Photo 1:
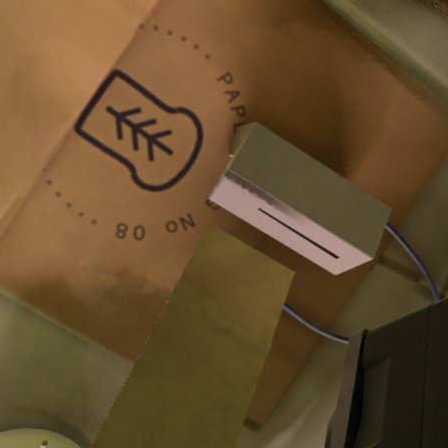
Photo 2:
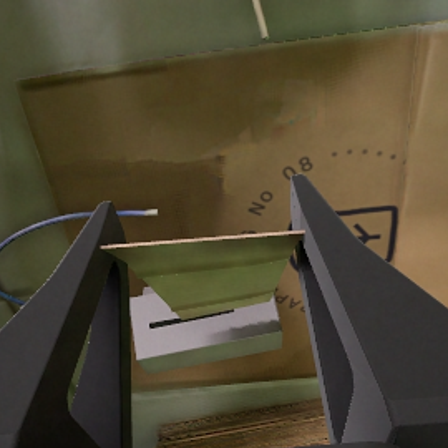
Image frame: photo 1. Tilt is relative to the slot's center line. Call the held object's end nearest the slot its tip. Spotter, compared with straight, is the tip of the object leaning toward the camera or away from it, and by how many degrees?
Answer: Away from the camera, 15°
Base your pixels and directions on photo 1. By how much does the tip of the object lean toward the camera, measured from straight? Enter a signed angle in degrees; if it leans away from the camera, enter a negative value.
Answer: -15°
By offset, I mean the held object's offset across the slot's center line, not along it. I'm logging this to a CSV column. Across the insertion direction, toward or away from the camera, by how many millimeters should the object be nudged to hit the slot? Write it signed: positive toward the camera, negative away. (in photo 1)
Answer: -12.7
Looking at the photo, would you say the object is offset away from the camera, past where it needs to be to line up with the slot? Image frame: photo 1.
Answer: No
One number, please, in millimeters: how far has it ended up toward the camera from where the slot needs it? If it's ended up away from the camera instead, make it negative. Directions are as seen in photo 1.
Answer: +12.7 mm
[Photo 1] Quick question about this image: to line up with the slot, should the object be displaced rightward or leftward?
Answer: It should be displaced rightward.
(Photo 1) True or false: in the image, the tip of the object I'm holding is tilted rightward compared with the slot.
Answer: False
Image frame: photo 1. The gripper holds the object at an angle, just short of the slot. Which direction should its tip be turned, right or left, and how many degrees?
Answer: Right, 4 degrees
